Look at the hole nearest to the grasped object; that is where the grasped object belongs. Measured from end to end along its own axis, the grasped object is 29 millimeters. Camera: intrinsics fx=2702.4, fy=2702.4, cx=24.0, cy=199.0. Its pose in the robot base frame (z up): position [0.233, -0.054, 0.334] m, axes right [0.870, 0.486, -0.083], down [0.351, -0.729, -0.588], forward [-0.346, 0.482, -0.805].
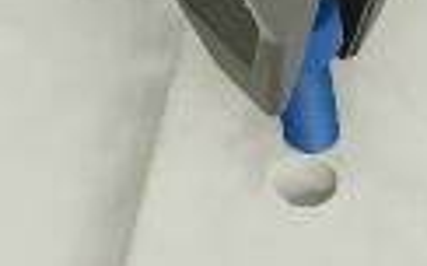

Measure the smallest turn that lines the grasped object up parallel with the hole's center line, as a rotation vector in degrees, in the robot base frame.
[-3, 6, 0]

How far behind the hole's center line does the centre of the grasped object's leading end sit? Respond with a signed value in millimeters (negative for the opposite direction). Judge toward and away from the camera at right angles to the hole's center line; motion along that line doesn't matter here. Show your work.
Lower end at (311, 133), hole at (305, 181)
Gap along the axis ≈ 6.2 mm
Pushed straight in, it lands at (311, 159)
Its miss has a component of 21.6 px away from the viewer
Scale that way ≈ 5.58 px/mm
Offset = 21.6 / 5.58 = 3.9 mm
=> 3.9

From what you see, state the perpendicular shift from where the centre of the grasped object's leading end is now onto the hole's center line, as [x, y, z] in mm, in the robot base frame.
[0.9, -3.9, 0.0]

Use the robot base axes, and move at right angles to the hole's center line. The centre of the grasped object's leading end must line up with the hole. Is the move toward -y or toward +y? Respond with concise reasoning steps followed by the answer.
Move to the right ≈ -0.8 mm, along [0.90, 0.43, 0.00]
Move away from the viewer ≈ -3.9 mm, along [-0.43, 0.90, 0.00]
y: -0.8 × 0.43 + -3.9 × 0.9 = -3.9 mm
=> -y

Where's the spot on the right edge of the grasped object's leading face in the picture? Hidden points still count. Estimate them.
(340, 131)

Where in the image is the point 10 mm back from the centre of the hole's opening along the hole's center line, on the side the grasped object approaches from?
(305, 138)

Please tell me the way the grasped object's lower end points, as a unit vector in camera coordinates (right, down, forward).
[0.19, 0.59, 0.79]

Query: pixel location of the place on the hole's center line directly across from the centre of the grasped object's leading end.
(305, 154)

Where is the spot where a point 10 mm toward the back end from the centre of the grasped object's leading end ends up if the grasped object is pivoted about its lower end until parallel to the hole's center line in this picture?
(312, 89)

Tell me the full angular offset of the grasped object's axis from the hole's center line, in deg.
6 deg
